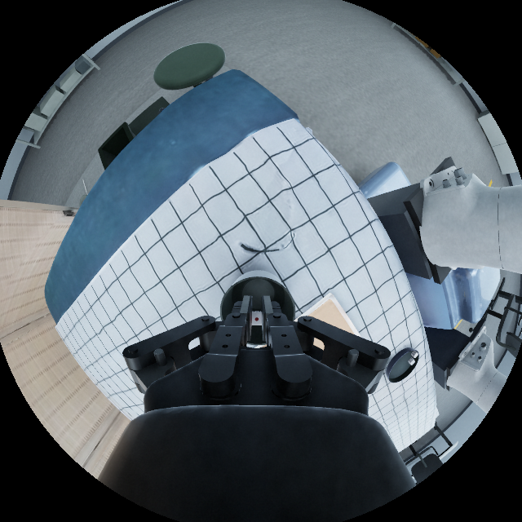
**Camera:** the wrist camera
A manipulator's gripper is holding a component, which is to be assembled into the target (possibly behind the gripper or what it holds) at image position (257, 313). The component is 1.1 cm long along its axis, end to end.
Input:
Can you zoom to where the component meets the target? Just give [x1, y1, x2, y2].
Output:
[170, 250, 300, 380]
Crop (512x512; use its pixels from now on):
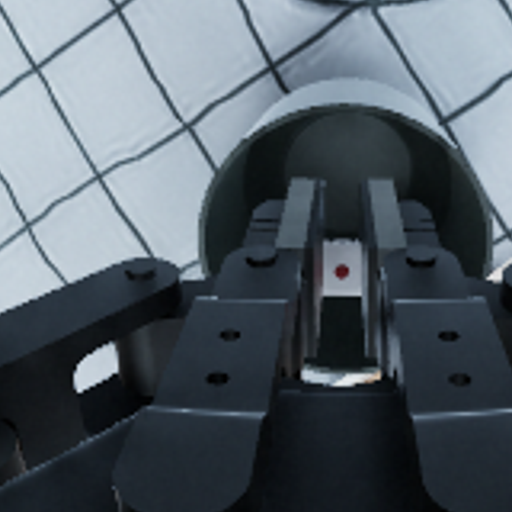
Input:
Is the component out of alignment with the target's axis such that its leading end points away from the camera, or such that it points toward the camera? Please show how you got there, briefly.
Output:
Leading end at x=342, y=263
10 mm back along its center line: x=341, y=270
If it were straight, that would be at x=341, y=282
The difference has a component of 11.0 px toward the camera
At about 4.18 px/mm, that's 11.0 / 4.18 = 2.6 mm
Its back end leans asin(2.6 / 10) = 15° that way, so its leading end points away from the camera
Final answer: Away
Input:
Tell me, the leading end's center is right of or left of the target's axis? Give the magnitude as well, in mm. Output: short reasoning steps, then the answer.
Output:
Leading end at x=342, y=263, target at x=345, y=249
Gap along the axis ≈ 17.6 mm
Pushed straight in, it lands at x=343, y=234
Its miss has a component of 2.3 px left
Scale that way ≈ 4.0 px/mm
Offset = 2.3 / 4.0 = 0.6 mm
Final answer: Left, 0.6 mm
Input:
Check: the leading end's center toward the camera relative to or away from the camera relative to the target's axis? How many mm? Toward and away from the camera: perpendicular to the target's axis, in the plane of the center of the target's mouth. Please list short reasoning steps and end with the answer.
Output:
Leading end at x=342, y=263, target at x=345, y=249
Gap along the axis ≈ 17.6 mm
Pushed straight in, it lands at x=343, y=234
Its miss has a component of 15.9 px toward the camera
Scale that way ≈ 3.66 px/mm
Offset = 15.9 / 3.66 = 4.3 mm
Final answer: Toward, 4.3 mm
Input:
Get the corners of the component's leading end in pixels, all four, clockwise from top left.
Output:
x=317, y=239, x=366, y=239, x=366, y=286, x=318, y=286
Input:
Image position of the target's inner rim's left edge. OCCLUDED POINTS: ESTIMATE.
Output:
x=203, y=242
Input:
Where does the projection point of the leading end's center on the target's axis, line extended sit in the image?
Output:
x=344, y=280
